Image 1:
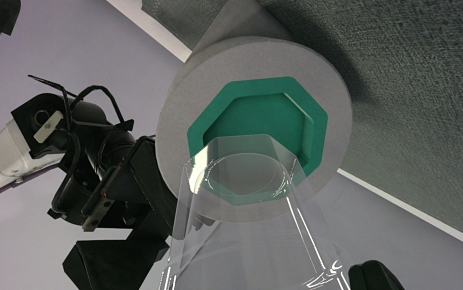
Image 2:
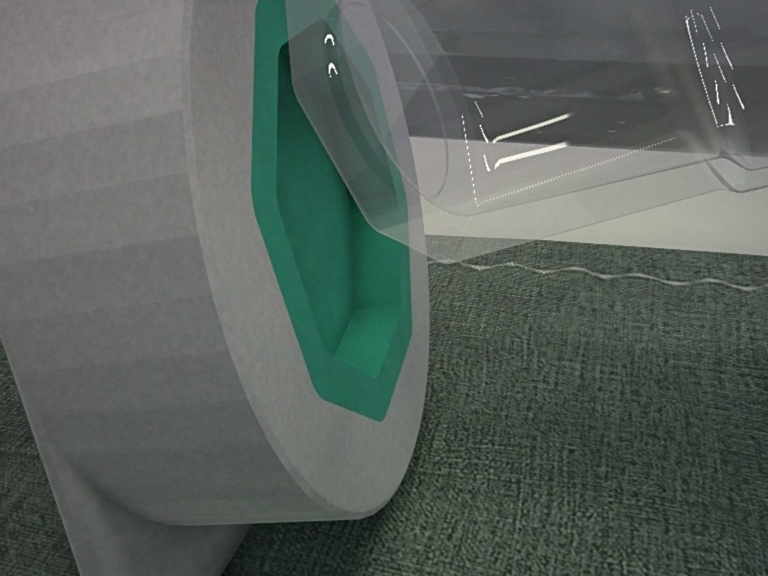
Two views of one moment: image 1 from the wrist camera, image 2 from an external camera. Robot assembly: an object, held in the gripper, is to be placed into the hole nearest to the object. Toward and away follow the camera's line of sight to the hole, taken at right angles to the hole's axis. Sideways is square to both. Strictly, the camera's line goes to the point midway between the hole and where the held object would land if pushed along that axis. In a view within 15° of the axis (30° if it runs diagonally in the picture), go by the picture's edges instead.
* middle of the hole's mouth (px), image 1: (260, 149)
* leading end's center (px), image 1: (240, 174)
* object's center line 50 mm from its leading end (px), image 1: (253, 267)
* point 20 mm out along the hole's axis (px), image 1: (270, 166)
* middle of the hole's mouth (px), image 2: (350, 201)
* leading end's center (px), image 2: (390, 103)
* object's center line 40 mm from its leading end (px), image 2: (585, 8)
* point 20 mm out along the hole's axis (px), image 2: (446, 185)
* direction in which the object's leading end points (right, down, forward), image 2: [-0.82, 0.28, 0.50]
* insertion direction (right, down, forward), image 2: [-0.95, 0.12, 0.29]
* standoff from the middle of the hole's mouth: 0.0118 m
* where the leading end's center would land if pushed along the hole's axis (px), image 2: (334, 114)
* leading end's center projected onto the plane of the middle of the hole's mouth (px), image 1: (236, 164)
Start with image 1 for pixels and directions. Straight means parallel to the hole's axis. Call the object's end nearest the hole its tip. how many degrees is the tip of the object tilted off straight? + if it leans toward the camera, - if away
+13°
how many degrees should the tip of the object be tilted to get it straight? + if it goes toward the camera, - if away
-13°
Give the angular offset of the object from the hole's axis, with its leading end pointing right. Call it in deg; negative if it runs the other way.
11
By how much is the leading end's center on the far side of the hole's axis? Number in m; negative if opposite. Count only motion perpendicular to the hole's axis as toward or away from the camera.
0.0026
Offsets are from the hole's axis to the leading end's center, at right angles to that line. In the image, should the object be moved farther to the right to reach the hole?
Yes
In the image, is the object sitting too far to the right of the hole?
No
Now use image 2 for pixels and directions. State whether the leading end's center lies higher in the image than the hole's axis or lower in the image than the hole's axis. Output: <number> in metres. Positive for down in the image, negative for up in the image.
-0.0174
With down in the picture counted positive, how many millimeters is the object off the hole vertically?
-17.4 mm
